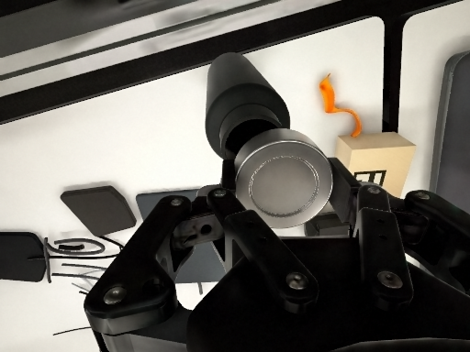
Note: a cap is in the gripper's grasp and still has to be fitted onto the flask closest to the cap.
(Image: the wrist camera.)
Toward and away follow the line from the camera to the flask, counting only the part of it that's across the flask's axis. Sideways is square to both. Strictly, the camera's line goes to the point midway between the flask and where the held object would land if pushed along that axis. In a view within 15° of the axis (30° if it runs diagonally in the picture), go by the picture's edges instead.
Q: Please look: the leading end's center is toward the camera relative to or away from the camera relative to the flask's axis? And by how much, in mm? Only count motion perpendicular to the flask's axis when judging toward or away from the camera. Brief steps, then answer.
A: Leading end at (277, 172), flask at (254, 148)
Gap along the axis ≈ 28.8 mm
Pushed straight on, it lands at (269, 152)
Its miss has a component of 9.0 px away from the camera
Scale that way ≈ 1.26 px/mm
Offset = 9.0 / 1.26 = 7.1 mm
=> Away, 7.1 mm

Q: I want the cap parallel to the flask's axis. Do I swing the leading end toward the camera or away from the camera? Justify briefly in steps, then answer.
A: Leading end at (277, 172)
20 mm back along its center line: (283, 186)
If it were straight, that would be at (285, 189)
The difference has a component of 2.7 px toward the camera
At about 1.45 px/mm, that's 2.7 / 1.45 = 1.9 mm
Its rear end leans asin(1.9 / 20) = 5° that way, so its leading end points away from the camera
=> Toward
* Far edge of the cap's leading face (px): (290, 207)
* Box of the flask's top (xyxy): [221, 115, 288, 177]
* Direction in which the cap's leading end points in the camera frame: [-0.02, -0.43, 0.90]
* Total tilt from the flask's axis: 5°
